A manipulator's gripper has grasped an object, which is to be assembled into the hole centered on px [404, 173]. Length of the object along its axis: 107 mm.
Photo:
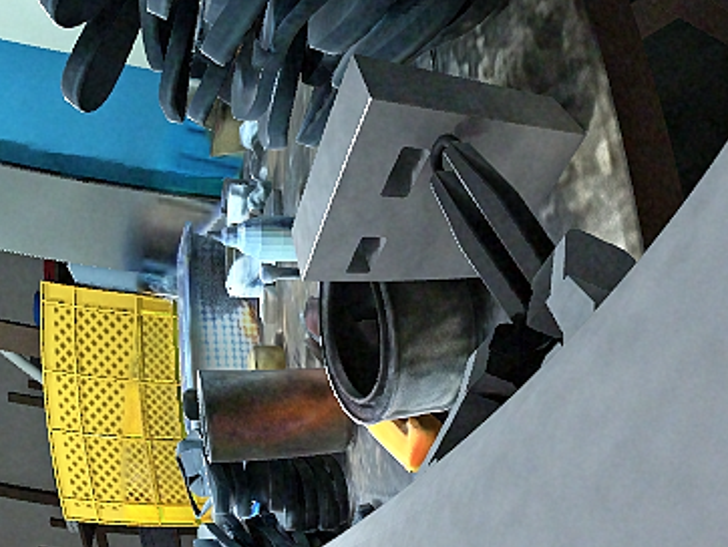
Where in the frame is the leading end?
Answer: [435, 142]
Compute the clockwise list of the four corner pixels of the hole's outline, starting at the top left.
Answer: [402, 146], [431, 150], [407, 198], [379, 196]
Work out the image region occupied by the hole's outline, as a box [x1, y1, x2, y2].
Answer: [379, 146, 431, 198]
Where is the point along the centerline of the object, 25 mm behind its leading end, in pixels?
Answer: [472, 197]
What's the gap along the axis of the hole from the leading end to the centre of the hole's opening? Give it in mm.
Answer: 1.5 mm
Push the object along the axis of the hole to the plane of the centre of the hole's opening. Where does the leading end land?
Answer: [434, 139]
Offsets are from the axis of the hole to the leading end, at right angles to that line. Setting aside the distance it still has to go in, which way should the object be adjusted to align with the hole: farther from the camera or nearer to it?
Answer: Farther
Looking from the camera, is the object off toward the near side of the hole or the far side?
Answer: Near side
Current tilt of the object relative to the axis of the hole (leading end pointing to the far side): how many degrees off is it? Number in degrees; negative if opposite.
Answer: -2
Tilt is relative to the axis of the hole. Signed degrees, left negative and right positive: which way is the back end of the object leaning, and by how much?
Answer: +3°
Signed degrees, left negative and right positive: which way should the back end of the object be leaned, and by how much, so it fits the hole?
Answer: -3°
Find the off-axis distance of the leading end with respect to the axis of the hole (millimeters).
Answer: 15.3
